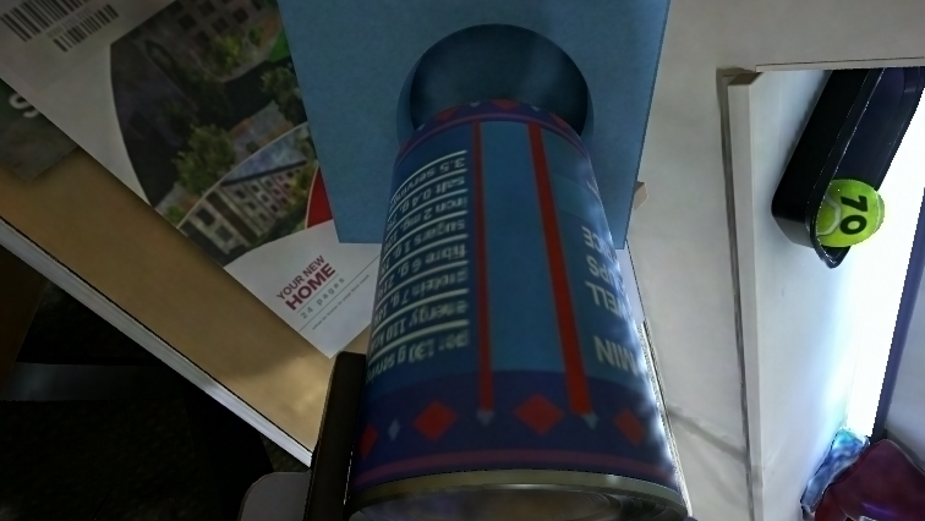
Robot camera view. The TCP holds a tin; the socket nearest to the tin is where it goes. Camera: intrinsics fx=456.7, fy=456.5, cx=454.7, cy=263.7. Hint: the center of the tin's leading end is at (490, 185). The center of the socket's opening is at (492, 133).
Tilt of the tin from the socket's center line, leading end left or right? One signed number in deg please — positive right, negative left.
-8.9
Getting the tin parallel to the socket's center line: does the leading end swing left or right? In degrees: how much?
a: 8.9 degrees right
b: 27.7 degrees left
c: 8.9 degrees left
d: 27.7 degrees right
a
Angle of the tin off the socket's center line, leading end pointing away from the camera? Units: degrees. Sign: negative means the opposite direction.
-14.0
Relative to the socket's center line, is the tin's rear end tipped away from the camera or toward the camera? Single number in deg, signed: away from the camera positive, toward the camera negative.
14.0
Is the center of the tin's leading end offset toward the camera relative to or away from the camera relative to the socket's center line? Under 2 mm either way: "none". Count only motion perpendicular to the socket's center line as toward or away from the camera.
away
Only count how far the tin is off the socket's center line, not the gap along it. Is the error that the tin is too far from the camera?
Yes
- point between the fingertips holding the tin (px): (494, 359)
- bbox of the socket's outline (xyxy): [396, 24, 593, 217]
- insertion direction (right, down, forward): [0.14, -0.59, 0.79]
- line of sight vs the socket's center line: 20.8 degrees
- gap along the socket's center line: 21.2 mm
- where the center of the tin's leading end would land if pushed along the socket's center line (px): (494, 162)
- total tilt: 16.5 degrees
